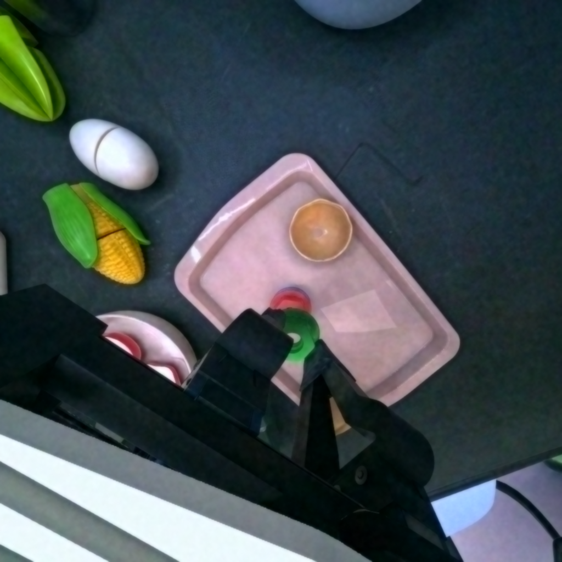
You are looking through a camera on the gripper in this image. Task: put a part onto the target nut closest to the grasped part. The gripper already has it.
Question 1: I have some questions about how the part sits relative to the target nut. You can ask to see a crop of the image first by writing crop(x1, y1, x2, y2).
crop(240, 260, 350, 370)
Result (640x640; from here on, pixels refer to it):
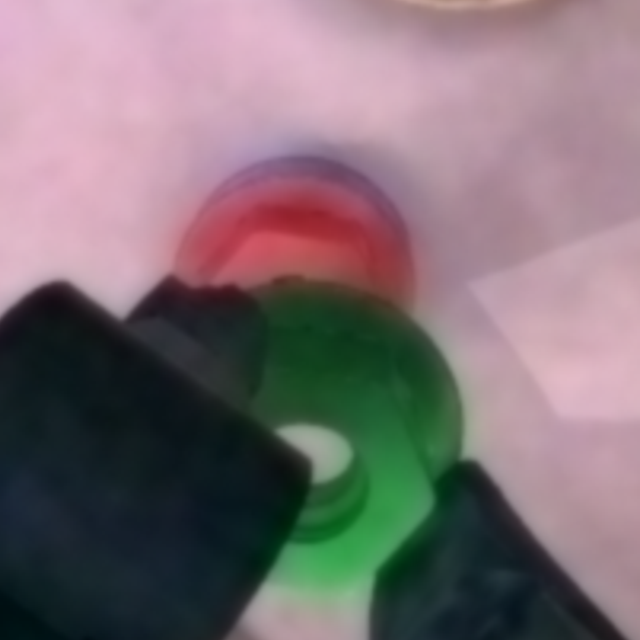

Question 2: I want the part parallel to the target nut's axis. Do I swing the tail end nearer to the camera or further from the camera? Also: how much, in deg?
Nearer, 1 degree

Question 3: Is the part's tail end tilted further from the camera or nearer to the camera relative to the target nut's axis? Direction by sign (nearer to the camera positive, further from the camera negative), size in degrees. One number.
-1

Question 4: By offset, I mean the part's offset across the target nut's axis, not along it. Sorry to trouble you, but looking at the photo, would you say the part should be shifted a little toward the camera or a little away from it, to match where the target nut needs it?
away

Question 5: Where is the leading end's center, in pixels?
(303, 423)

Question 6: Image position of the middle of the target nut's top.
(293, 323)

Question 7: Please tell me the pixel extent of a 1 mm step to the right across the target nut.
7.6

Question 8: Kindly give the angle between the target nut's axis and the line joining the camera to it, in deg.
22 degrees

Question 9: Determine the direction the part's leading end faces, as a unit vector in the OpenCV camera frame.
[0.05, -0.26, 0.97]

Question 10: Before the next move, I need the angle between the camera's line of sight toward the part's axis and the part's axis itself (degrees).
27 degrees

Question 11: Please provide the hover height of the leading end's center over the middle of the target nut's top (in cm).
3.23 cm

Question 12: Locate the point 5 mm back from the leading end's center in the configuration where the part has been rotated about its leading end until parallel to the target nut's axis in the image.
(303, 445)

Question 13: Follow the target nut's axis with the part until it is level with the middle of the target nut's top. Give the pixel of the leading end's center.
(304, 312)
